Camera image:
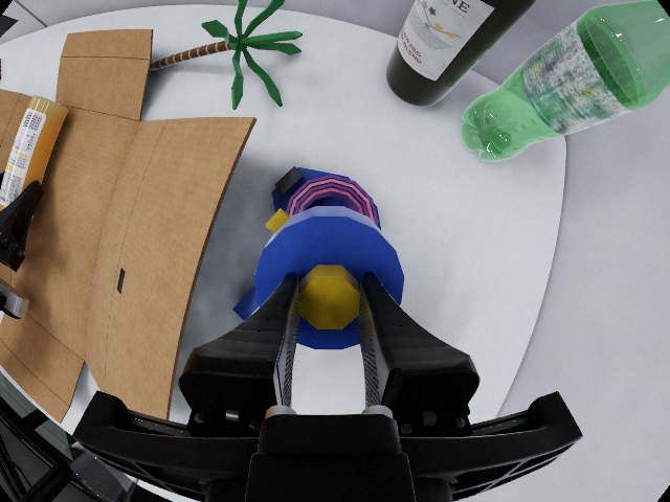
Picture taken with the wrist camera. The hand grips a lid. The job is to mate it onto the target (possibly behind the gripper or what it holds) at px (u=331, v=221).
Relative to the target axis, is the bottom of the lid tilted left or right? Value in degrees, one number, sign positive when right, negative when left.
3
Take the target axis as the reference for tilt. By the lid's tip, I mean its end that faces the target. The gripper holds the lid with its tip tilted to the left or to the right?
The tip is tilted to the right.
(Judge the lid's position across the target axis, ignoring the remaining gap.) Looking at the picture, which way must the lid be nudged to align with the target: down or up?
Up
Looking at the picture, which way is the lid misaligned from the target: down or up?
Down
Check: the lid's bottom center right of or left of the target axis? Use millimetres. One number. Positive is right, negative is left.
-3.1
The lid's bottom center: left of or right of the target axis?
Left
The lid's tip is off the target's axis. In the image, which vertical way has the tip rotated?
Up
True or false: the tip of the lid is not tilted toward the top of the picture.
False
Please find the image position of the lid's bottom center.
(329, 269)
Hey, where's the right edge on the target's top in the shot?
(378, 222)
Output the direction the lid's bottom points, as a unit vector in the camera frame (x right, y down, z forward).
[-0.02, -0.32, 0.95]
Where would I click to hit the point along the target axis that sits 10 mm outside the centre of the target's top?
(332, 220)
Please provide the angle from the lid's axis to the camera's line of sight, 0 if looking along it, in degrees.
22
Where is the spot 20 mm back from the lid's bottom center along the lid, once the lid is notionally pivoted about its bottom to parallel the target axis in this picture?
(331, 273)
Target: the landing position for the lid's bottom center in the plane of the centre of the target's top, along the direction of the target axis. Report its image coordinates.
(326, 264)
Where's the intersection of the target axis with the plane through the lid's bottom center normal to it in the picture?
(334, 218)
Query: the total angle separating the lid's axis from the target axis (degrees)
17
